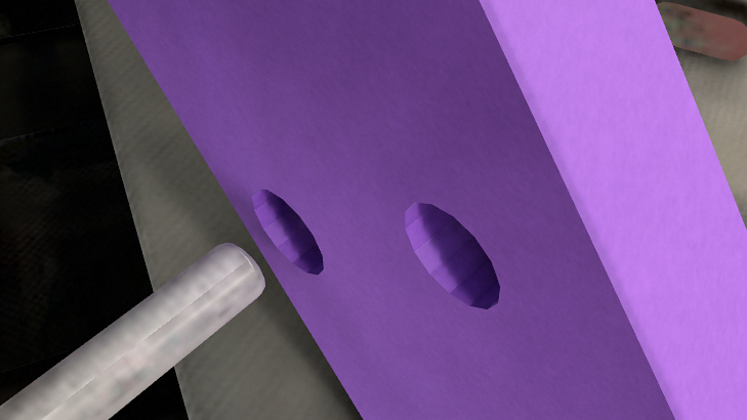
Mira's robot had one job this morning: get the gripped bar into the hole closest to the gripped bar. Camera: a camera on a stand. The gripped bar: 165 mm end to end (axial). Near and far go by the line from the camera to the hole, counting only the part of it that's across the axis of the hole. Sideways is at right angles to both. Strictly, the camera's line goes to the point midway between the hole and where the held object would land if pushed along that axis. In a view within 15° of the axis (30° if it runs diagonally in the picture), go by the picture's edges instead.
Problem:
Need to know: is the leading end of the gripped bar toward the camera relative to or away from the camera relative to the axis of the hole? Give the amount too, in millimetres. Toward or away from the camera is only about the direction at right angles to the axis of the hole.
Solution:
away, 3 mm
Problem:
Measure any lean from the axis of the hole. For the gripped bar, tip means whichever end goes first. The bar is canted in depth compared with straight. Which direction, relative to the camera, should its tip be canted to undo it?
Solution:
Toward the camera
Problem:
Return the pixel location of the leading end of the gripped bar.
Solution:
x=246, y=264
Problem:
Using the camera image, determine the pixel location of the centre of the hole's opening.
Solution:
x=287, y=232
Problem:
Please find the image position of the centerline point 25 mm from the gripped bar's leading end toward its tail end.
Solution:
x=76, y=394
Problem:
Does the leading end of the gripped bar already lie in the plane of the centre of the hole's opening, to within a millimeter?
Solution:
no
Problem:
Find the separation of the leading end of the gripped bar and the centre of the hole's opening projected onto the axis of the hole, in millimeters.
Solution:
6 mm
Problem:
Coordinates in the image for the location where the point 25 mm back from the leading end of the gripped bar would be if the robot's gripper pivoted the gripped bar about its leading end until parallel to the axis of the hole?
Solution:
x=71, y=393
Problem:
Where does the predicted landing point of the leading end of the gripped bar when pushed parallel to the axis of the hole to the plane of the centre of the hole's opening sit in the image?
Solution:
x=282, y=238
